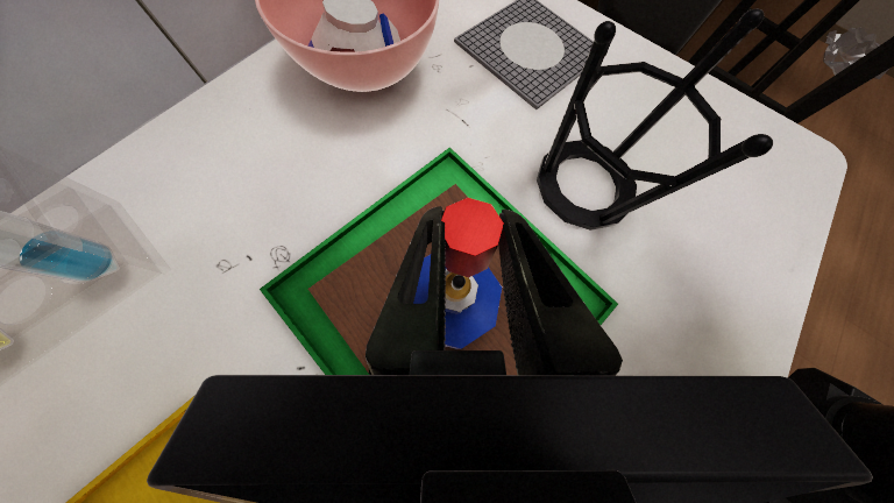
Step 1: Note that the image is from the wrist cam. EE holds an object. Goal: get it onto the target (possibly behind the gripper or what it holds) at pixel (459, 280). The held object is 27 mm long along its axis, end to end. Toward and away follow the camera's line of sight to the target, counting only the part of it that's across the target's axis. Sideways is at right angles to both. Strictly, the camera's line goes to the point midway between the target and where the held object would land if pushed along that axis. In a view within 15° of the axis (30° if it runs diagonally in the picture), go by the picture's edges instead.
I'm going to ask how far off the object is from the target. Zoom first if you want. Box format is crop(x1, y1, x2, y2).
crop(420, 190, 540, 310)
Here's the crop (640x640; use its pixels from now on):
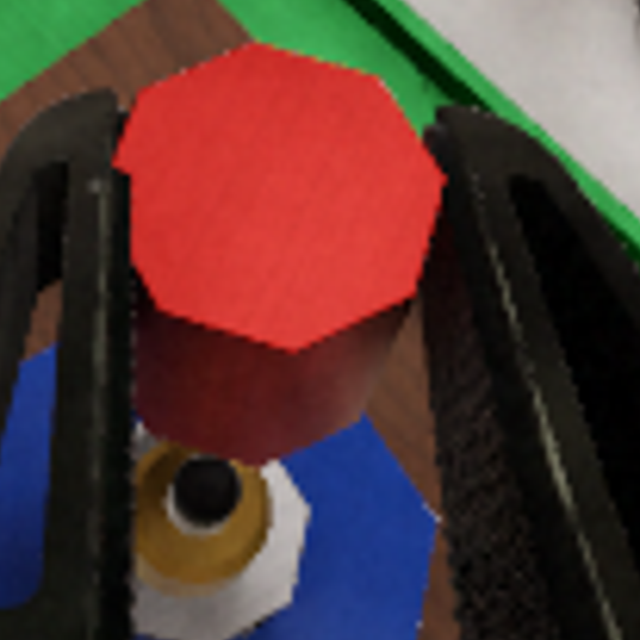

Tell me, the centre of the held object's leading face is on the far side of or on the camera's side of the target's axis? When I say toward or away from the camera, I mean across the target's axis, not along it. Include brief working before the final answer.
Leading end at (243, 331), target at (208, 484)
Gap along the axis ≈ 19.2 mm
Pushed straight on, it lands at (218, 391)
Its miss has a component of 88.7 px away from the camera
Scale that way ≈ 9.64 px/mm
Offset = 88.7 / 9.64 = 9.2 mm
Final answer: far side

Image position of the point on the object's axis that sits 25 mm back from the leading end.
(270, 201)

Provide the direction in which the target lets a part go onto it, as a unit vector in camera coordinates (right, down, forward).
[-0.07, 0.32, 0.95]

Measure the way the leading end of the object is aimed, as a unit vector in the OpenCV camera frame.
[-0.02, 0.39, 0.92]

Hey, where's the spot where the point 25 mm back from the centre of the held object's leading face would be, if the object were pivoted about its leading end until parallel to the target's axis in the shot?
(286, 225)
